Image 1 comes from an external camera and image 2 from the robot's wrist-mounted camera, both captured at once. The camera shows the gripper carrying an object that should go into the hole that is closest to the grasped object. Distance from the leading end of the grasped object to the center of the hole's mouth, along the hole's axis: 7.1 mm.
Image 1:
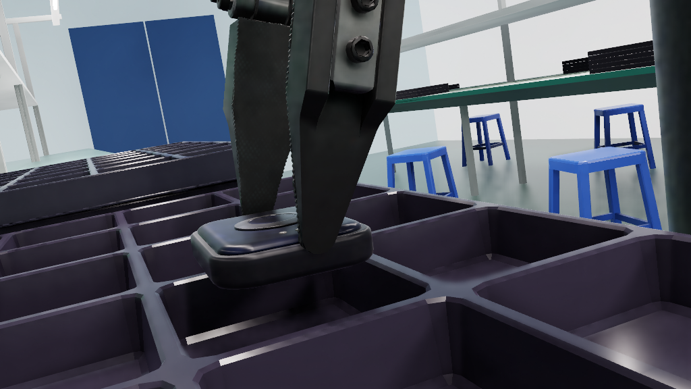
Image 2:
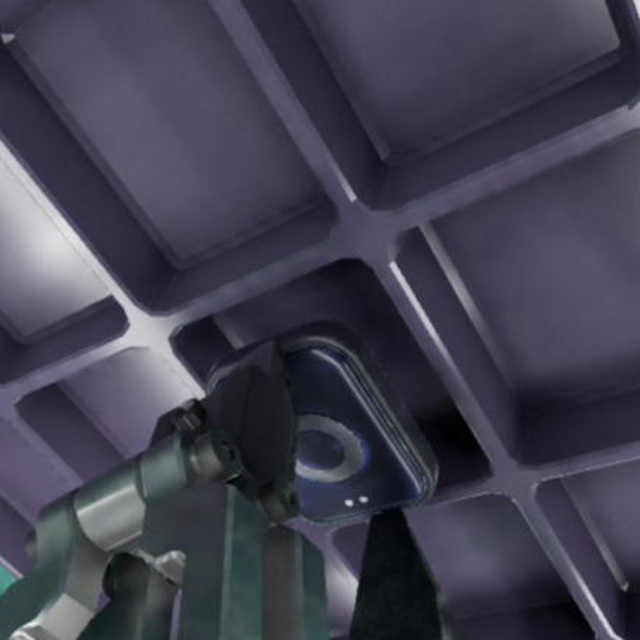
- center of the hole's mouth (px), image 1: (278, 288)
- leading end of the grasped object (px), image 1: (278, 258)
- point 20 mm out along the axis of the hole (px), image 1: (264, 212)
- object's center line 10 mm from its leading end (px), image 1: (272, 221)
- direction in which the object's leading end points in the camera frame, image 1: [0.13, 0.98, 0.13]
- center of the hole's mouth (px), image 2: (332, 407)
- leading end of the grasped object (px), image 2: (328, 419)
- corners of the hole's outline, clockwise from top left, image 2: (160, 335), (361, 248), (501, 478), (311, 523)
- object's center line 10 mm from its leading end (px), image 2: (318, 448)
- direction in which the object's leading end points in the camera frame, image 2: [0.20, -0.64, 0.74]
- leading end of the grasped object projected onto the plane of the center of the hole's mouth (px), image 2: (335, 399)
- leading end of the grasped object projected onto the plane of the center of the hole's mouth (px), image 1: (283, 284)
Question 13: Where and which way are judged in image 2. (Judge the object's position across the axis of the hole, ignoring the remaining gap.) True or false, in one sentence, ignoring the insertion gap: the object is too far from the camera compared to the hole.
False, it is not too far from the camera.
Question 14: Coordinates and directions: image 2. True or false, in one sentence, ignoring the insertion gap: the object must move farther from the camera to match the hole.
True, it must move farther from the camera.
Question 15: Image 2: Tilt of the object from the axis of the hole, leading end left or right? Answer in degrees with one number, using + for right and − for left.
-1
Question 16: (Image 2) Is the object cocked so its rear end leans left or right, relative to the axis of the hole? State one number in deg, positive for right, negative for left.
+1
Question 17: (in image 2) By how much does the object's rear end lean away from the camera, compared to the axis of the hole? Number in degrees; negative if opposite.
-1
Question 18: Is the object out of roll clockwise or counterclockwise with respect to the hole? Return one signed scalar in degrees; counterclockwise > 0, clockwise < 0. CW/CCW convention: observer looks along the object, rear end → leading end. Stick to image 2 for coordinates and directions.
-1
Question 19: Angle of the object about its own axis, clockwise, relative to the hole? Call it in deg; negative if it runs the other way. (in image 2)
+1
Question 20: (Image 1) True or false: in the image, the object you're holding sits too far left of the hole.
False
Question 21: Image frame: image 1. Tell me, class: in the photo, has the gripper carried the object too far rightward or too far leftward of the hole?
It has carried it too far rightward.
